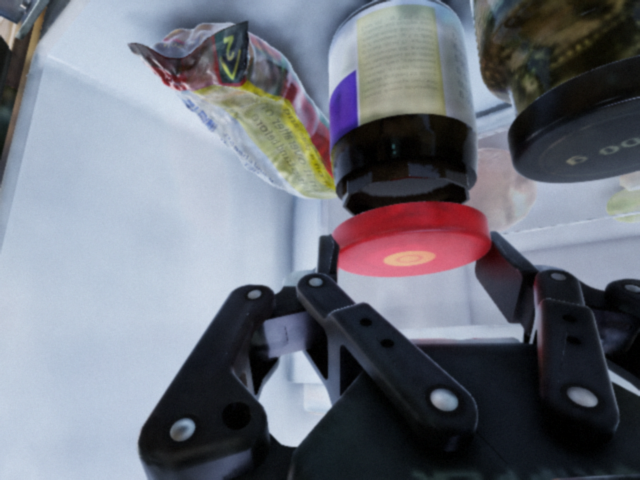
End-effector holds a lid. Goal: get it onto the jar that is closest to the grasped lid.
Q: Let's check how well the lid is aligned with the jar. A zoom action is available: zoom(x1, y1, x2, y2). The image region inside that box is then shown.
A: zoom(250, 40, 550, 340)
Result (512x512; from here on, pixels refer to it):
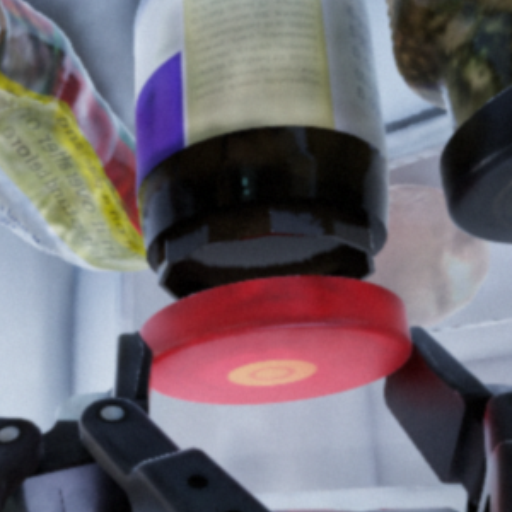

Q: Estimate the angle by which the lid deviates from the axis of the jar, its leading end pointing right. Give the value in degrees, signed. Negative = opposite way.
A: -2

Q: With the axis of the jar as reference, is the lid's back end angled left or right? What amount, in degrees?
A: Right, 2°

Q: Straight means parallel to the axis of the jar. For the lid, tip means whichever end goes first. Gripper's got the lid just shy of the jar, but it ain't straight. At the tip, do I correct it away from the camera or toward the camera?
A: Toward

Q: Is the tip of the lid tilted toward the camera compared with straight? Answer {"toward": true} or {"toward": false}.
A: {"toward": false}

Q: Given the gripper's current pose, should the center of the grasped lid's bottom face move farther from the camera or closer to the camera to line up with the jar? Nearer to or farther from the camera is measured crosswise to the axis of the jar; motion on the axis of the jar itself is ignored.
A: Farther

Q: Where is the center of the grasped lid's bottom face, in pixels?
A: [266, 331]

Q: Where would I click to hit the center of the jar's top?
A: [264, 278]

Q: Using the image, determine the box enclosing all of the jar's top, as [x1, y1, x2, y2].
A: [160, 233, 374, 311]

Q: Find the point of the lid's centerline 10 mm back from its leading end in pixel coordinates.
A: [271, 369]

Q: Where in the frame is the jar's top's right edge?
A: [376, 268]

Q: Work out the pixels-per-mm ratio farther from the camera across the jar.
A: 1.3

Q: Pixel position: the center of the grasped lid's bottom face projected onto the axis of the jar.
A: [268, 342]

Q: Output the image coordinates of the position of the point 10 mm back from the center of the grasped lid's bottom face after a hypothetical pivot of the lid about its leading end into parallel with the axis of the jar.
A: [269, 370]

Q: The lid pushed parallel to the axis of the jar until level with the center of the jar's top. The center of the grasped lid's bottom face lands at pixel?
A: [262, 262]
